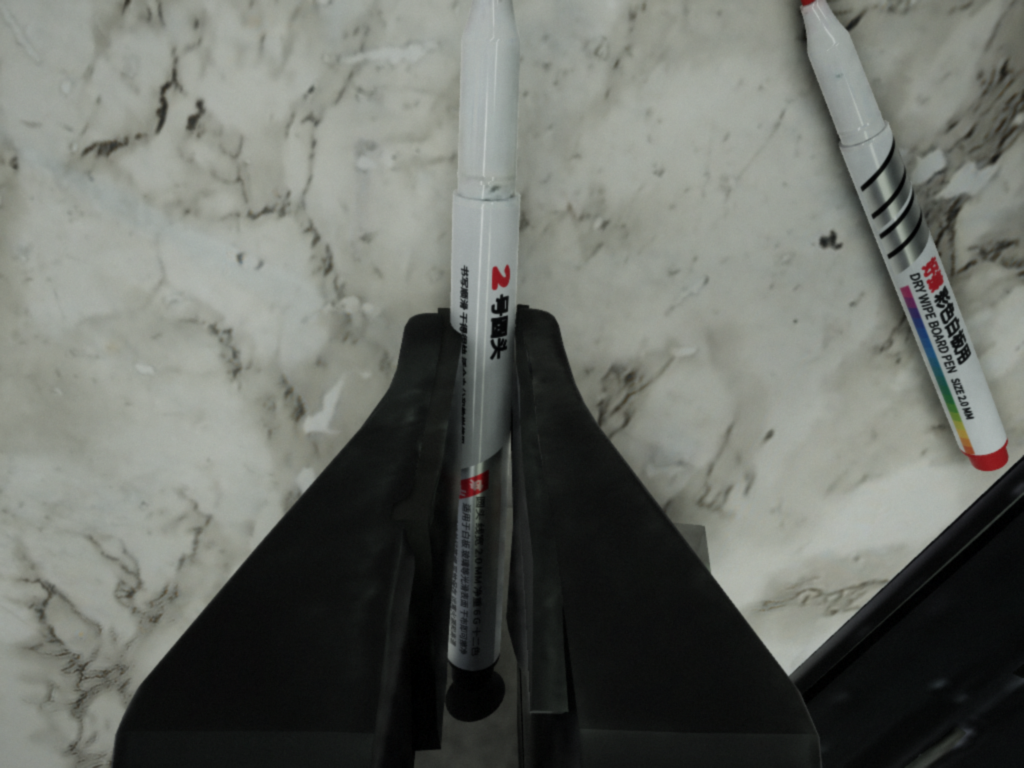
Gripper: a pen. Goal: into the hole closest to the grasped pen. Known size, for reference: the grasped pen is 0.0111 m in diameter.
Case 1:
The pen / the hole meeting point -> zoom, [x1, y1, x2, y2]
[340, 520, 560, 740]
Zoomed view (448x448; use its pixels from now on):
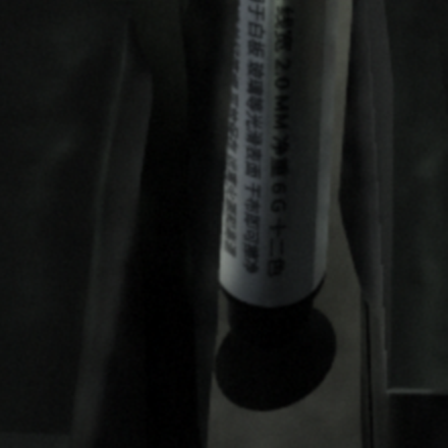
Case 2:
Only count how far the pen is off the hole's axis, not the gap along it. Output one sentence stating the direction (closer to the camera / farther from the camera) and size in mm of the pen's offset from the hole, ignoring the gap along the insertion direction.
The pen is 2 mm farther from the camera.
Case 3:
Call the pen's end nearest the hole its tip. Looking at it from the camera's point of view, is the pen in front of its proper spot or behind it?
behind
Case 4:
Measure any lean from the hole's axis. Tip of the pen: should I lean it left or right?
Right.
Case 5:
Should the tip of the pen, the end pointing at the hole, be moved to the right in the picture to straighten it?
Yes
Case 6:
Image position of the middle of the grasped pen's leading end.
(269,316)
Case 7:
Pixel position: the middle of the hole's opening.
(275,354)
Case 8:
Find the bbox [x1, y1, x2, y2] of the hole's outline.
[214, 302, 336, 410]
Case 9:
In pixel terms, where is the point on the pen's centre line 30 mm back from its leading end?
(275,89)
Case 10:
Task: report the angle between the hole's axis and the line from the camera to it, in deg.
41 degrees
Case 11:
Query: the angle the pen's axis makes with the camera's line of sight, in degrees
41 degrees
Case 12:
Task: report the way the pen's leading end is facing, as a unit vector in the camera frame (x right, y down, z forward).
[-0.05, 0.89, 0.45]
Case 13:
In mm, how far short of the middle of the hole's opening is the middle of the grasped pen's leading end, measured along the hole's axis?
3 mm
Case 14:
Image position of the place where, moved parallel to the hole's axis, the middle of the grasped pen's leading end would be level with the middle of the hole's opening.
(277,338)
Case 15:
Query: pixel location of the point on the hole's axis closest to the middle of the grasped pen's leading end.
(266,332)
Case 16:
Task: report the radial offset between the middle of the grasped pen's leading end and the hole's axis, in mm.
2 mm
